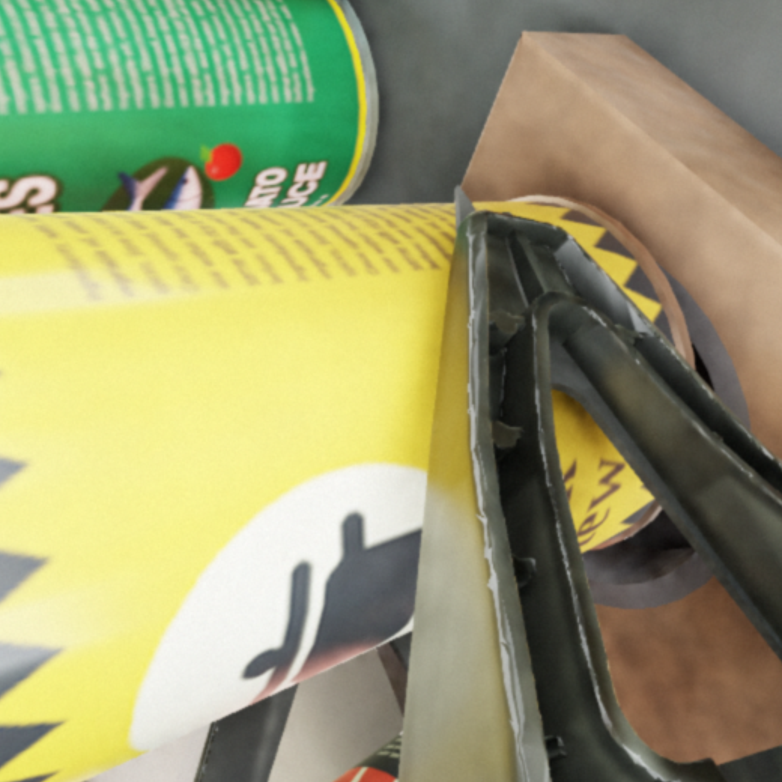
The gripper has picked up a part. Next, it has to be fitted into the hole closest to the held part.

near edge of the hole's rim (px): (707, 369)
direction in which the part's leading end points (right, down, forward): [0.67, -0.16, 0.72]
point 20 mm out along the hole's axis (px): (486, 466)
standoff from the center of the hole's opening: 4.5 mm
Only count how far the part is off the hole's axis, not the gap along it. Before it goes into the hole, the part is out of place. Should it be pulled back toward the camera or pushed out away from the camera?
Pushed out
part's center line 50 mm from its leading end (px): (246, 445)
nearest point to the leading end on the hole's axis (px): (555, 432)
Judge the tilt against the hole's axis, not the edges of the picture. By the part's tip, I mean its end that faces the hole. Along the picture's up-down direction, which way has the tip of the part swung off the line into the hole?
Downward
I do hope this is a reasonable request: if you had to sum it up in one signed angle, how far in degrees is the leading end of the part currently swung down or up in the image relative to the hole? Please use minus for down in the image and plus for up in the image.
-6°
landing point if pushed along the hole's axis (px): (570, 367)
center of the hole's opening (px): (573, 424)
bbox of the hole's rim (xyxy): [453, 252, 726, 585]
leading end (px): (552, 375)
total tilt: 6 degrees
